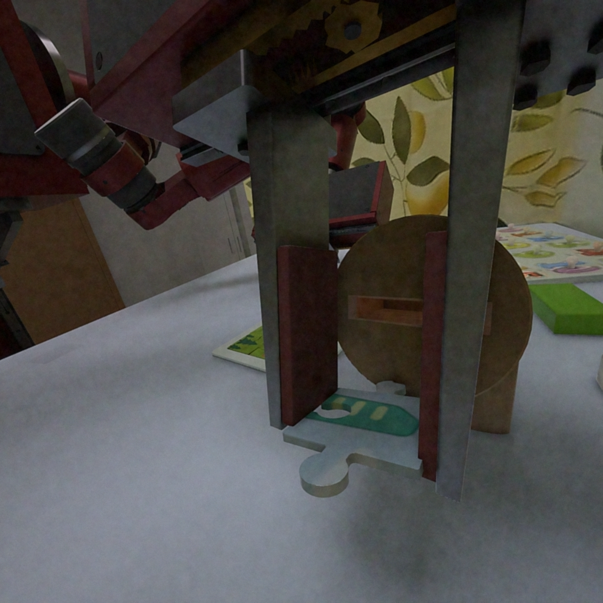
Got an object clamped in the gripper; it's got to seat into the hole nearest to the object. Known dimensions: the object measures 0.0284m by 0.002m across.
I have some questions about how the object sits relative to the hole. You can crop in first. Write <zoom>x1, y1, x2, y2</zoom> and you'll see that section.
<zoom>250, 240, 560, 550</zoom>
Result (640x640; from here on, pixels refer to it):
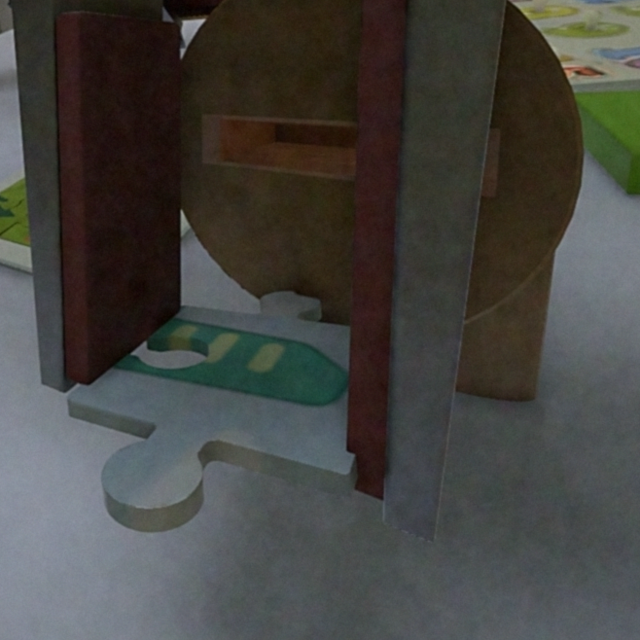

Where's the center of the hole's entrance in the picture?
(326, 149)

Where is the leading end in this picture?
(297, 297)

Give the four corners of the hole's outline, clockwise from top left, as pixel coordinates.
(219, 118), (467, 132), (464, 188), (219, 161)

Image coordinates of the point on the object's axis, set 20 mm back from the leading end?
(253, 354)

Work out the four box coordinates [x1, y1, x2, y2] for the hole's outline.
[219, 118, 467, 188]

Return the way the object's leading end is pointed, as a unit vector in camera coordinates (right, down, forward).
[0.56, -0.08, 0.82]

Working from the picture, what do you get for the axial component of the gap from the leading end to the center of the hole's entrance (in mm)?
0.4

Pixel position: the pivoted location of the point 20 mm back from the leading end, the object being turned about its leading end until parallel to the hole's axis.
(239, 355)

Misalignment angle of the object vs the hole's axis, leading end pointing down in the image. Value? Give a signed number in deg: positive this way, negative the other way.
2.2

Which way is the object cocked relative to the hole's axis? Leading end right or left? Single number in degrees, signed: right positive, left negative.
-4.9

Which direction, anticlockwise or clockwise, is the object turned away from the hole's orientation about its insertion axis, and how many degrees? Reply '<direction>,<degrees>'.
anticlockwise,7.0

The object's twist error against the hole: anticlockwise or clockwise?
The twist error is anticlockwise.

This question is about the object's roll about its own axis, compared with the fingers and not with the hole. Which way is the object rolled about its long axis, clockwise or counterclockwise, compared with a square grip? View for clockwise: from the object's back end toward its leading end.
Counterclockwise

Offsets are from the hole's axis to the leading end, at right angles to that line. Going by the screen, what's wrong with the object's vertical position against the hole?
It's low

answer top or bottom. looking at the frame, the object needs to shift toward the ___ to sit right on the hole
top
